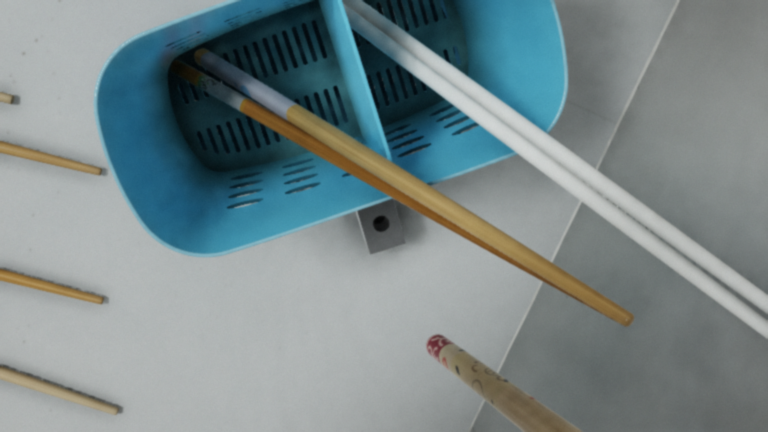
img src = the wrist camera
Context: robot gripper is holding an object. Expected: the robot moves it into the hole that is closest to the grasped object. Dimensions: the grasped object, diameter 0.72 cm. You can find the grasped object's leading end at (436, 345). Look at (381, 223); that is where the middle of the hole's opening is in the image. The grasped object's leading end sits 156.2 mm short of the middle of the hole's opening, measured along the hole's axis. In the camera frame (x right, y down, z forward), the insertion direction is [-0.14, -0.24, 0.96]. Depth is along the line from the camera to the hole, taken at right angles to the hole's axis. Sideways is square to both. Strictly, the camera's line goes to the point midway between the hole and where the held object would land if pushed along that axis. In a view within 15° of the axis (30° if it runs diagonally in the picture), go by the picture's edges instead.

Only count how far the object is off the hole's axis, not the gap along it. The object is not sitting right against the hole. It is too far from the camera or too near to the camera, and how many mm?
Too near to the camera, by 2.6 mm.
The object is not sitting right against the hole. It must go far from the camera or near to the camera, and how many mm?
Far from the camera, by 2.6 mm.
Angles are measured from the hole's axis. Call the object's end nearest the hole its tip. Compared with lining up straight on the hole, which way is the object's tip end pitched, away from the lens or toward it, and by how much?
Away from the lens, 8°
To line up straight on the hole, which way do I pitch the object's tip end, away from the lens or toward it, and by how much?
Toward the lens, 8°
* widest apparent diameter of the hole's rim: 17 px
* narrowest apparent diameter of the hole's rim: 16 px
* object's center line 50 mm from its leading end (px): (491, 386)
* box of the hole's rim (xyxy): [373, 215, 389, 231]
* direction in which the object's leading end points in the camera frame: [-0.21, -0.05, 0.98]
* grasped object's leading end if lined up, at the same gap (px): (446, 348)
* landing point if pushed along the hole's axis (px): (375, 221)
